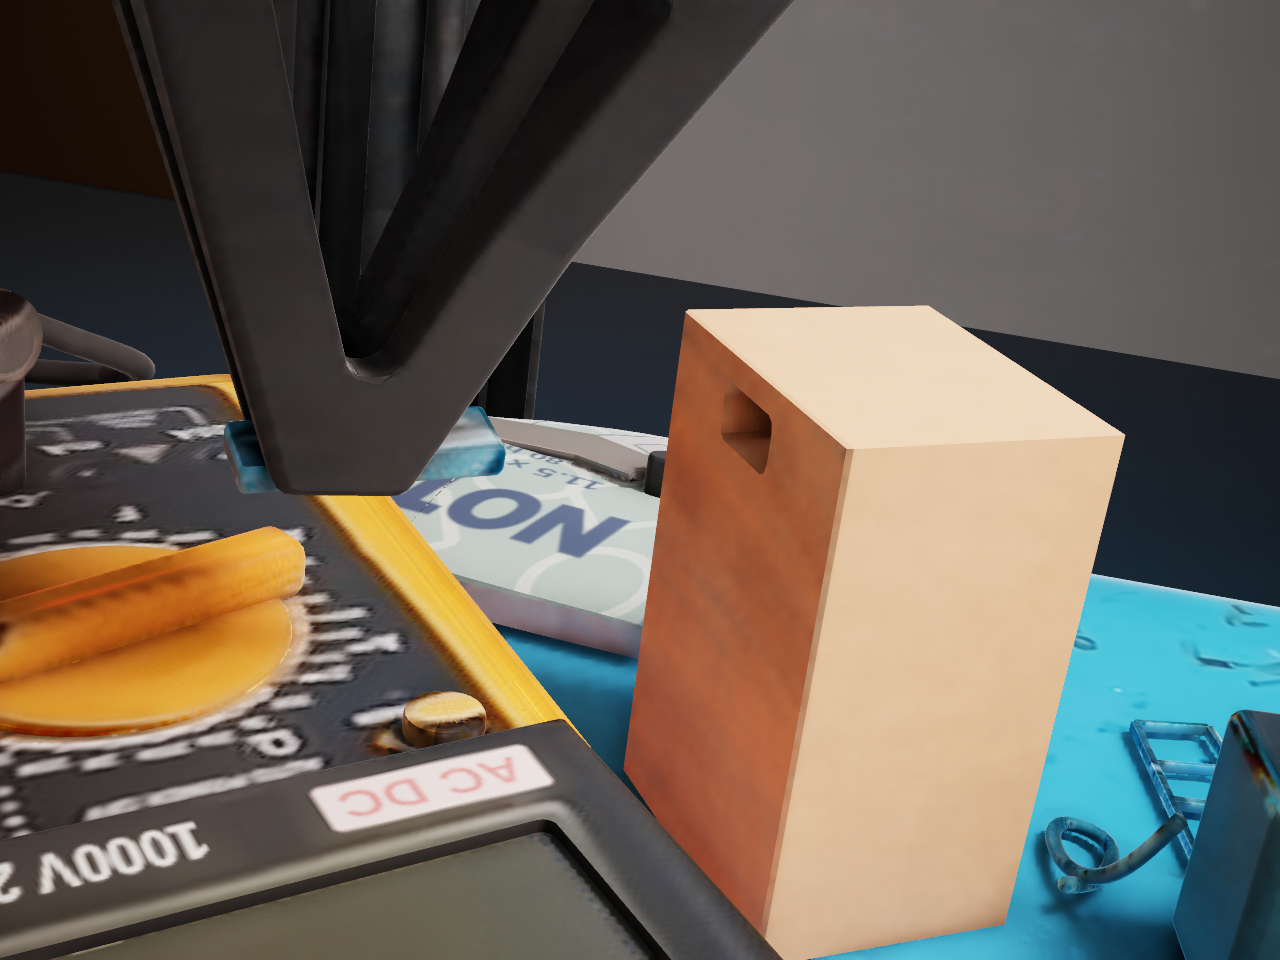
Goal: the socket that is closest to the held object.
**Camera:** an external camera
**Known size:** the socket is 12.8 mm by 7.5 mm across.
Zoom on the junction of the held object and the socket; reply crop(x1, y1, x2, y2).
crop(120, 0, 890, 770)
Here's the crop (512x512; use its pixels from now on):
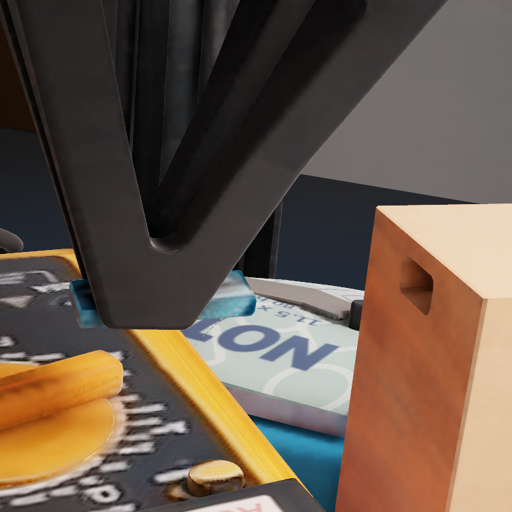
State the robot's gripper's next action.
Turn the held object 10 degrees counterclockwise, as seen from its rear end. Then slide it straight in.
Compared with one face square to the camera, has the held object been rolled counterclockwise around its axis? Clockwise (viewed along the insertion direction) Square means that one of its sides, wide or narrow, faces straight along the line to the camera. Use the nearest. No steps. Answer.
no
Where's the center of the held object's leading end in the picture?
(248, 292)
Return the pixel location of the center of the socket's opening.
(416, 284)
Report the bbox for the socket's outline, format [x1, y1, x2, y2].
[399, 255, 433, 314]
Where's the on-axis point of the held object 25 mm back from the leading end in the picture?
(99, 302)
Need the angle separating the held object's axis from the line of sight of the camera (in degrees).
71 degrees
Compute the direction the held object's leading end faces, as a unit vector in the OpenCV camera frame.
[0.92, -0.07, 0.39]
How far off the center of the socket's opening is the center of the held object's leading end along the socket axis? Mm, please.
31.4 mm
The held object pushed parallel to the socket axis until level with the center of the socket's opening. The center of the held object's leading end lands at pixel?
(417, 284)
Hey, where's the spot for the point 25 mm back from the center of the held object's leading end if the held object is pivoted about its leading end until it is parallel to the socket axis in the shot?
(99, 299)
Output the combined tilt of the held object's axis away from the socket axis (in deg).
1 degree
